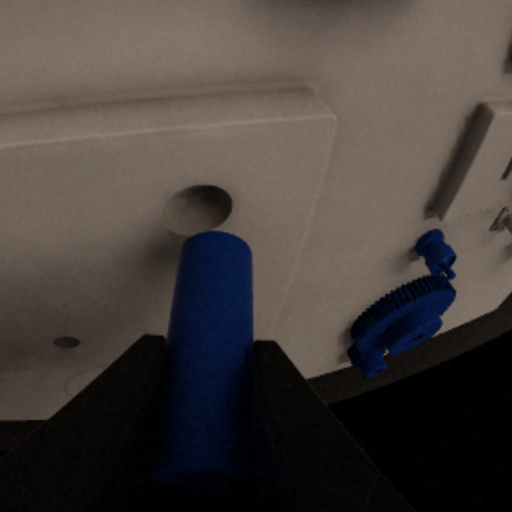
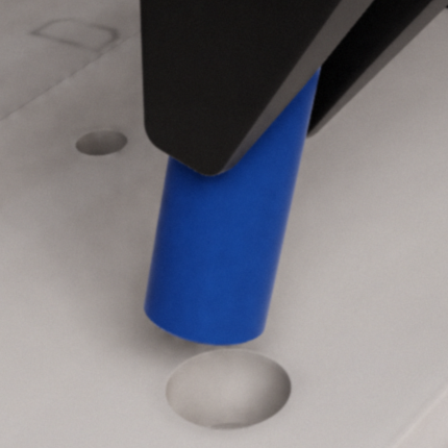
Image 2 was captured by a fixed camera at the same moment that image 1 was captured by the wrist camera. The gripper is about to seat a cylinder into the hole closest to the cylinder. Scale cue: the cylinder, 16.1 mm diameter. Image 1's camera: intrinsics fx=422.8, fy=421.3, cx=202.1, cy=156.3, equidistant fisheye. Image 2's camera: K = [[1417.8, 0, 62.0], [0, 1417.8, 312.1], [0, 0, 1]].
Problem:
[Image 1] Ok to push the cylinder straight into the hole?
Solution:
Not yet. Swing the cylinder's rear end 15° right and 8° away from the camera, pivoting on its leading end. Shift the cylinder 1.3 mm left and 2.2 mm towards the camera. Then push it straight in.
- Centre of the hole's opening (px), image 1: (197, 211)
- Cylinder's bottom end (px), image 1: (215, 255)
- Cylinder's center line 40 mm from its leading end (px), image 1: (203, 428)
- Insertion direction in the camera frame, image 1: [-0.21, -0.62, 0.76]
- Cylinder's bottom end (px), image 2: (203, 317)
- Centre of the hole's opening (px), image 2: (227, 386)
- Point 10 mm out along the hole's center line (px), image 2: (224, 328)
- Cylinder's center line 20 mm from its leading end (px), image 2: (230, 176)
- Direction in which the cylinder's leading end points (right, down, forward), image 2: [-0.12, 0.89, 0.45]
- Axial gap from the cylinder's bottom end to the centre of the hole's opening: 12.1 mm
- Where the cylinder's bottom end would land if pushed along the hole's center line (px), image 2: (209, 388)
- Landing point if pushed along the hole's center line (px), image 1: (204, 216)
